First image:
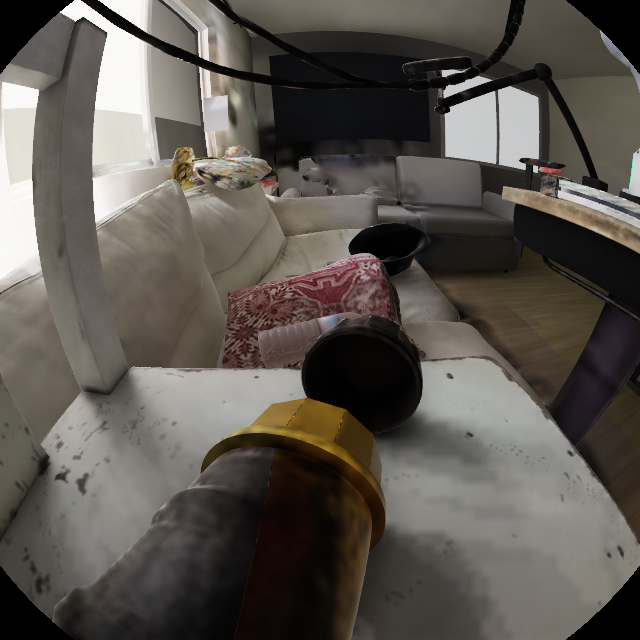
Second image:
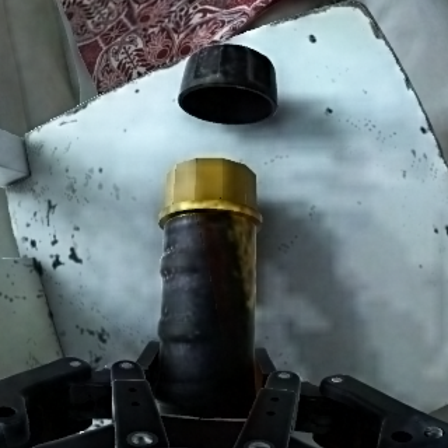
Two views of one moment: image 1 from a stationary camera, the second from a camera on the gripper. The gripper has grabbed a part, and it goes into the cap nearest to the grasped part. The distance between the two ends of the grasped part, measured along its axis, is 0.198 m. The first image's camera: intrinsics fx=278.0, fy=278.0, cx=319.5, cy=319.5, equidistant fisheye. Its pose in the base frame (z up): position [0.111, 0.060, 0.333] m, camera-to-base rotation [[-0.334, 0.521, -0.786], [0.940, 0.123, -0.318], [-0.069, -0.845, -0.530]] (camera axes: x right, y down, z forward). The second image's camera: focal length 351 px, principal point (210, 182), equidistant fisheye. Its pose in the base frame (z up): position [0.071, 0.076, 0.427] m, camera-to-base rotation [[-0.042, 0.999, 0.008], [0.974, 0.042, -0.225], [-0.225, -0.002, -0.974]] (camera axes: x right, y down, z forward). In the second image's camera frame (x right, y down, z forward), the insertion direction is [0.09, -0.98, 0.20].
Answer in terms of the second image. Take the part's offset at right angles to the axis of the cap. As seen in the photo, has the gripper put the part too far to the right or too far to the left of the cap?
It has put it too far to the left.

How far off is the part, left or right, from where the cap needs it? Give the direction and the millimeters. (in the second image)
4.8 mm left

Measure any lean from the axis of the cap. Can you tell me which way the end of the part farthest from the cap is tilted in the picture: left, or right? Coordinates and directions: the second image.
Right

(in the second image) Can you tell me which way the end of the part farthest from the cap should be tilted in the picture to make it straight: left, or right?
Left

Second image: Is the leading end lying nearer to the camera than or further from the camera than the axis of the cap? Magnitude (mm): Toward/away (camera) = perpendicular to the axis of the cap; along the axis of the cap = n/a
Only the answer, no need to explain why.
8.6 mm further

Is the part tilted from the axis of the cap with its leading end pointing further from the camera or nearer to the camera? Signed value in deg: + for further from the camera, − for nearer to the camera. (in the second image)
14
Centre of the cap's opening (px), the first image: (358, 387)
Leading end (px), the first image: (310, 460)
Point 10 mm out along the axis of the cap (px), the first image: (352, 401)
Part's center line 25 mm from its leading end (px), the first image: (286, 512)
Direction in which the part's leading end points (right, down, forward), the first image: [0.22, -0.12, 0.97]
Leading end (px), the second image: (211, 179)
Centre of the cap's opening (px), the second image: (227, 107)
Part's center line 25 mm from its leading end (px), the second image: (210, 225)
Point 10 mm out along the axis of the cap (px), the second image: (225, 124)
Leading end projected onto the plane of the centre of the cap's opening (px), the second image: (217, 112)
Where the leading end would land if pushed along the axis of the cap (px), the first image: (342, 398)
